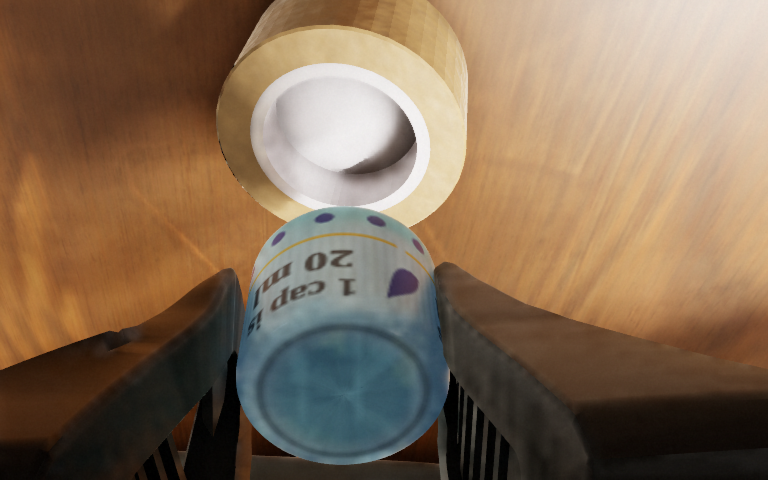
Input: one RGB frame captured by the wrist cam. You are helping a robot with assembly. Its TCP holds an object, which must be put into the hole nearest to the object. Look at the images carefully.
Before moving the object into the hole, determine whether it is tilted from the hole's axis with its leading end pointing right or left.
left
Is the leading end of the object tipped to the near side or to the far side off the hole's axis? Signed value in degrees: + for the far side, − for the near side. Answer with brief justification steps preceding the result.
If it were straight, the object would be seen about 47° from end-on
It's seen about 32° from end-on
Its rear end leans 47 - 32 = 15° to the near side, so its leading end points to the far side
Answer: 15
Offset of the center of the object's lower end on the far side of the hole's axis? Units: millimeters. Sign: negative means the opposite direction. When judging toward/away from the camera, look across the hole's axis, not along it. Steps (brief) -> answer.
Leading end at (344, 285), hole at (339, 146)
Gap along the axis ≈ 39.1 mm
Pushed straight in, it lands at (370, 162)
Its miss has a component of 8.5 px to the far side
Scale that way ≈ 3.57 px/mm
Offset = 8.5 / 3.57 = 2.4 mm
Answer: 2.4
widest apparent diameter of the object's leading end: 183 px
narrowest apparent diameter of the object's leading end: 154 px
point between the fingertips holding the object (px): (344, 293)
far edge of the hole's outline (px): (327, 203)
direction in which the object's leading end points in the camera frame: [-0.05, -0.48, 0.88]
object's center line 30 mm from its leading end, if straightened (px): (315, 425)
